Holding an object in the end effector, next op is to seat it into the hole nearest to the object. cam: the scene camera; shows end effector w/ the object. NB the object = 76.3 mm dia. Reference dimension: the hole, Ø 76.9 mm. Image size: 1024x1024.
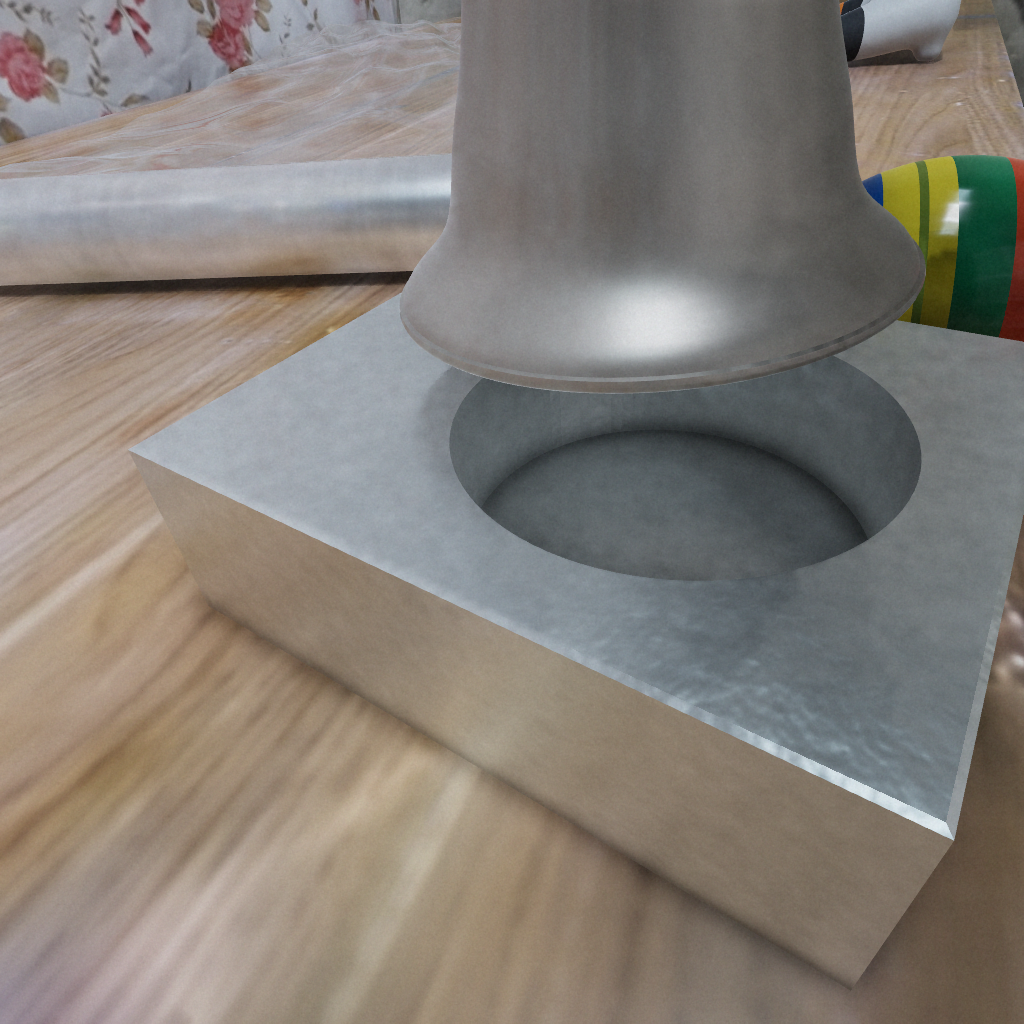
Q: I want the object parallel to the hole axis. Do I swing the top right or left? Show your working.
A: Leading end at [644, 275]
30 mm back along its center line: [639, 47]
If it were straight, that would be at [654, 46]
The difference has a component of 15.2 px left
At about 7.91 px/mm, that's 15.2 / 7.91 = 1.9 mm
Its top leans asin(1.9 / 30) = 4° that way, so its leading end points right
Final answer: right

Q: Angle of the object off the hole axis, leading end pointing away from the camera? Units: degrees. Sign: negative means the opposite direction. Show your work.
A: If it were straight, the object would be seen about 68° from end-on
It's seen about 69° from end-on
Its top leans 69 - 68 = 1° away from the camera, so its leading end points towards the camera
Final answer: -1

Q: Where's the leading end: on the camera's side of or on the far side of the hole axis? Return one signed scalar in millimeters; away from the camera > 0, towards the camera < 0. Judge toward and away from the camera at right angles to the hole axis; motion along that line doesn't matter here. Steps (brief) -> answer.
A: Leading end at [644, 275], hole at [671, 420]
Gap along the axis ≈ 24.2 mm
Pushed straight in, it lands at [638, 409]
Its miss has a component of 9.8 px away from the camera
Scale that way ≈ 3.09 px/mm
Offset = 9.8 / 3.09 = 3.2 mm
Final answer: 3.2

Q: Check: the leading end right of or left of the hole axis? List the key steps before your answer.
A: Leading end at [644, 275], hole at [671, 420]
Gap along the axis ≈ 24.2 mm
Pushed straight in, it lands at [638, 409]
Its miss has a component of 33.6 px left
Scale that way ≈ 5.84 px/mm
Offset = 33.6 / 5.84 = 5.8 mm
Final answer: left

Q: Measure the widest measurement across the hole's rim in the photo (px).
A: 470 px

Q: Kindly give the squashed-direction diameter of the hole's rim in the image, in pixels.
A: 257 px

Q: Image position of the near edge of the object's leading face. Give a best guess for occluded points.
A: [629, 400]

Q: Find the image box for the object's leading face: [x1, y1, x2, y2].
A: [403, 200, 922, 400]

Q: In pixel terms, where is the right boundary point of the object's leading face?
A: [916, 258]
